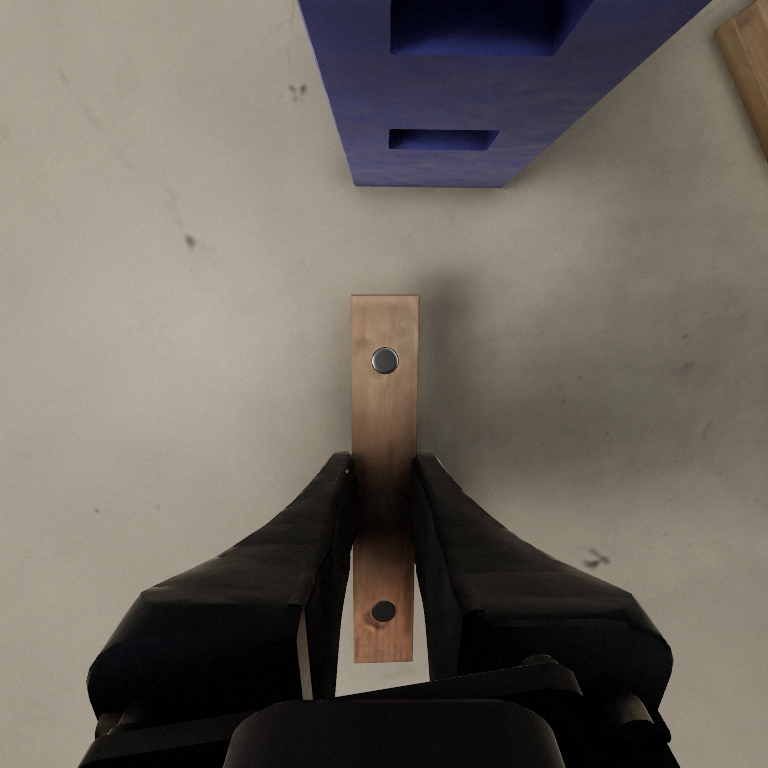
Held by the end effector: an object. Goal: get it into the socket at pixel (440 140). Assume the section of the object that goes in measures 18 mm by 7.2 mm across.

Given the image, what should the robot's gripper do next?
Swing the object's rear end 2.6° away from the camera, pivoting on its leading end. Twist it 2.3° counterclockwise, as seen from its rear end. Move the object 13 mm right and 7 mm towards the camera. Then push it straight in.
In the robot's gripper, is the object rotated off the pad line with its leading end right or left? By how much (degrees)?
0.7° left
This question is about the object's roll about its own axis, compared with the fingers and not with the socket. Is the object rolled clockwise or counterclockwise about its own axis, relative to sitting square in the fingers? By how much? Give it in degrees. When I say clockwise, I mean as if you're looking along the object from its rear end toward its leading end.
1.5° clockwise
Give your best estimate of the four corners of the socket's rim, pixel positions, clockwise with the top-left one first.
(388, 128), (500, 130), (486, 150), (388, 149)
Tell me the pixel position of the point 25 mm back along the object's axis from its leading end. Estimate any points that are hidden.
(384, 388)
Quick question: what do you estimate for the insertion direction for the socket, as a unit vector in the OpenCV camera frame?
[0.01, -0.97, -0.22]
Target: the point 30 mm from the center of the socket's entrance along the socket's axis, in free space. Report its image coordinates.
(435, 277)
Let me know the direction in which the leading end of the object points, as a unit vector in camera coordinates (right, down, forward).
[0.00, -0.98, -0.18]
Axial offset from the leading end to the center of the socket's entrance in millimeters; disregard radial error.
34 mm
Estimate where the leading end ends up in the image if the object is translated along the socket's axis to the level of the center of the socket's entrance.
(386, 151)
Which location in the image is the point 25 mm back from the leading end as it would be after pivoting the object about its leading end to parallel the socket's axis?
(383, 387)
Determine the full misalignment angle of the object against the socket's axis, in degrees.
2.8
